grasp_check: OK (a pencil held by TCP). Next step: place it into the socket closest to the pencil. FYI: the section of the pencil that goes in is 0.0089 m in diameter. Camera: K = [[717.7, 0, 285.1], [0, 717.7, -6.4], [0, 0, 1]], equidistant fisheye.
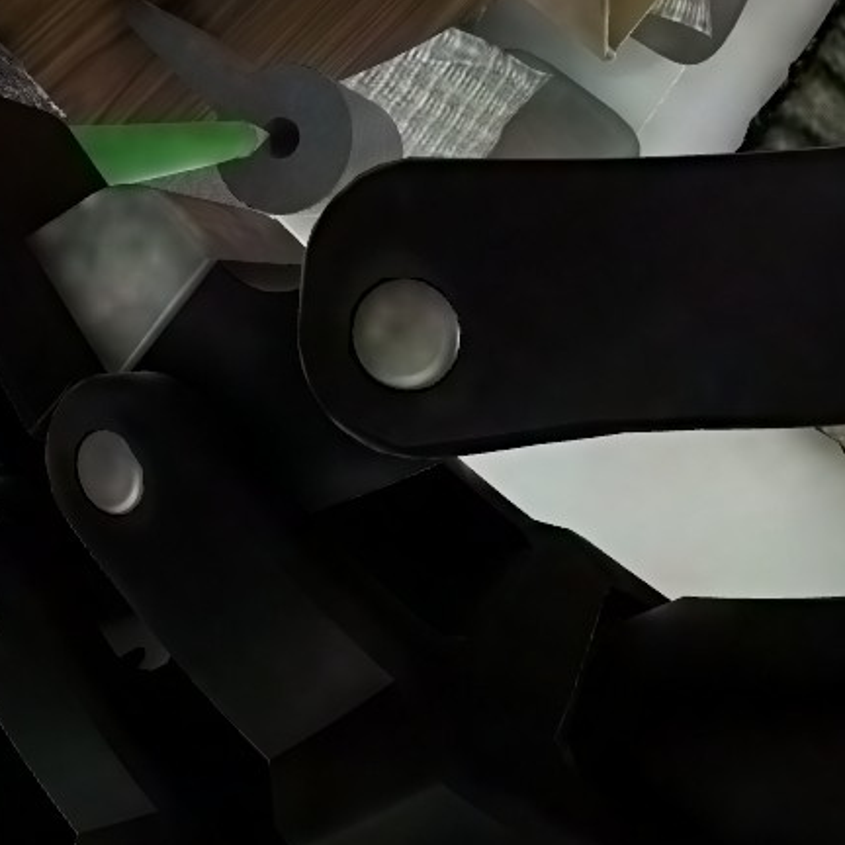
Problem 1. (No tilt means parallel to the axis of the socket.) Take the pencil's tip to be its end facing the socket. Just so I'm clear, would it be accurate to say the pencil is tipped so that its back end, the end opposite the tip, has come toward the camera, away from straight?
Yes
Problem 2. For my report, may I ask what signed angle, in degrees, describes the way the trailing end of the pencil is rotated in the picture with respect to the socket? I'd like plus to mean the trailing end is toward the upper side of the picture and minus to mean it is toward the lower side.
-6°
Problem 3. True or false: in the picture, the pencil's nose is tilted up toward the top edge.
True
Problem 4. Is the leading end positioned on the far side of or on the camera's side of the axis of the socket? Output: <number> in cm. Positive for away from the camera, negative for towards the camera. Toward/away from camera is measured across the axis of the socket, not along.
0.28
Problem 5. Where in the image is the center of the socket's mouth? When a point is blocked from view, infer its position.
(280, 137)
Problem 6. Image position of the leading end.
(266, 134)
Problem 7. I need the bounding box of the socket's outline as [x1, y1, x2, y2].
[260, 117, 299, 158]
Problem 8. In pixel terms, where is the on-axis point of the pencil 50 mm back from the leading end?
(203, 143)
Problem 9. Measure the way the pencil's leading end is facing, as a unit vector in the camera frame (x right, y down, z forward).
[0.23, 0.15, 0.96]
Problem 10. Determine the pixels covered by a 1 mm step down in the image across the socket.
3.7
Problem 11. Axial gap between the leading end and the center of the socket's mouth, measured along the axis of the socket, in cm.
0.26 cm
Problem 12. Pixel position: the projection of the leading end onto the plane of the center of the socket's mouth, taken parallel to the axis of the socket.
(270, 135)
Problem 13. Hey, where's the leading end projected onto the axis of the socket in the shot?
(276, 136)
